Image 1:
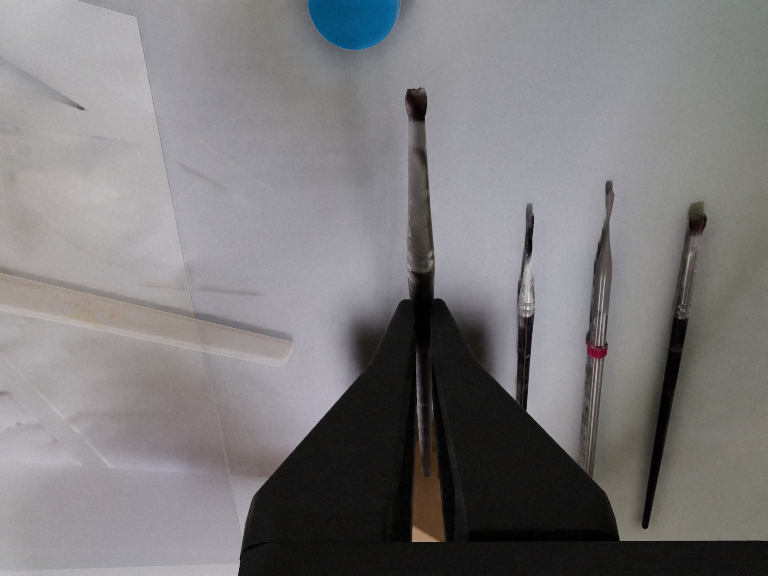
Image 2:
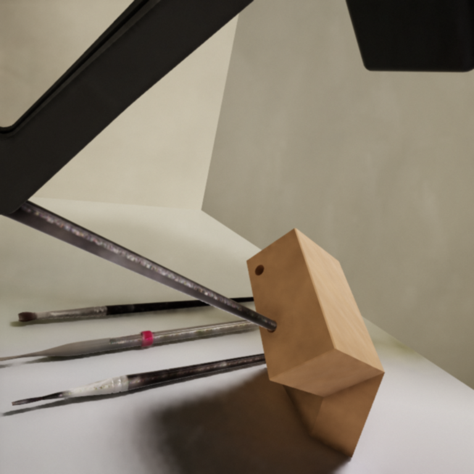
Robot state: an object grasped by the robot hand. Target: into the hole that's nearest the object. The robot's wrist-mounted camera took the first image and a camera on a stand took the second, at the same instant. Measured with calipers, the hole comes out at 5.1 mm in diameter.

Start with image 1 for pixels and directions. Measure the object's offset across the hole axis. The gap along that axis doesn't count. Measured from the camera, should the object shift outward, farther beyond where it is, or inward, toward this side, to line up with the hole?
Outward

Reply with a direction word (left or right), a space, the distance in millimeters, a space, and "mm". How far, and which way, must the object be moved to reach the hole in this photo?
right 6.2 mm

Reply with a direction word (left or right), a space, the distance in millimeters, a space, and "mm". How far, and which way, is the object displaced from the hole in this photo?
left 6.2 mm

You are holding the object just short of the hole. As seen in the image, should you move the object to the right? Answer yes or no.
Yes
